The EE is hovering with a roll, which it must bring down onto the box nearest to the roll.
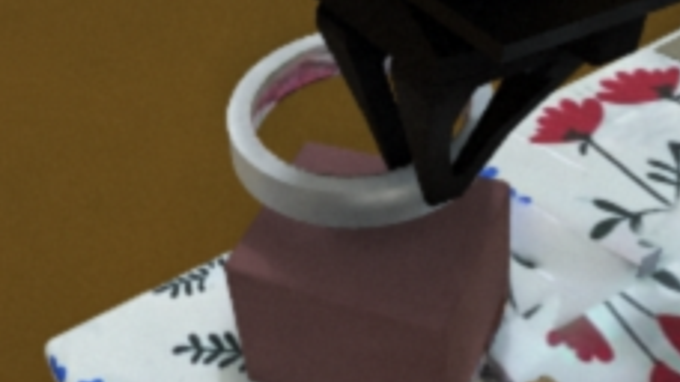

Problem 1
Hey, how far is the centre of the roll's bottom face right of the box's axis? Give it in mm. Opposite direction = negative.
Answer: 0

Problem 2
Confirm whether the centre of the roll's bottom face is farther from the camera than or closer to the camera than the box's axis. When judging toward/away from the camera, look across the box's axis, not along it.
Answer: farther

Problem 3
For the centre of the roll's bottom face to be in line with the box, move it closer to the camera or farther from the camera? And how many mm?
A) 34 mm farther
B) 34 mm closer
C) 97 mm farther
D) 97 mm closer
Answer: B

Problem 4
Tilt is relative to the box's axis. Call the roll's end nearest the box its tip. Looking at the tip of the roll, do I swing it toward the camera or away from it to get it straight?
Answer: Toward

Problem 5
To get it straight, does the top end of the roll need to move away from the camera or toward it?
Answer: Away

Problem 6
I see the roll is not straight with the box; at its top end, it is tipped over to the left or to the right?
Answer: It is tipped to the right.

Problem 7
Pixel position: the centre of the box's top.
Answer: (365, 222)

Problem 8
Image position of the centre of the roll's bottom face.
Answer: (357, 137)

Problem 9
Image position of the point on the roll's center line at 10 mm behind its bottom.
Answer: (356, 118)

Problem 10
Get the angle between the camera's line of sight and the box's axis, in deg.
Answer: 46

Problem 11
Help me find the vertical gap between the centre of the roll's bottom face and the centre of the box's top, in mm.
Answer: 13

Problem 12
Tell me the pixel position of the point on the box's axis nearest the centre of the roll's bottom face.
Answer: (363, 196)

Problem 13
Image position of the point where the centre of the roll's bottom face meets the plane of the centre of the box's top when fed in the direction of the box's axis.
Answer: (359, 162)

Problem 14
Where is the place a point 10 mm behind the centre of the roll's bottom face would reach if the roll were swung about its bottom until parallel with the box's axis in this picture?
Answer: (355, 117)
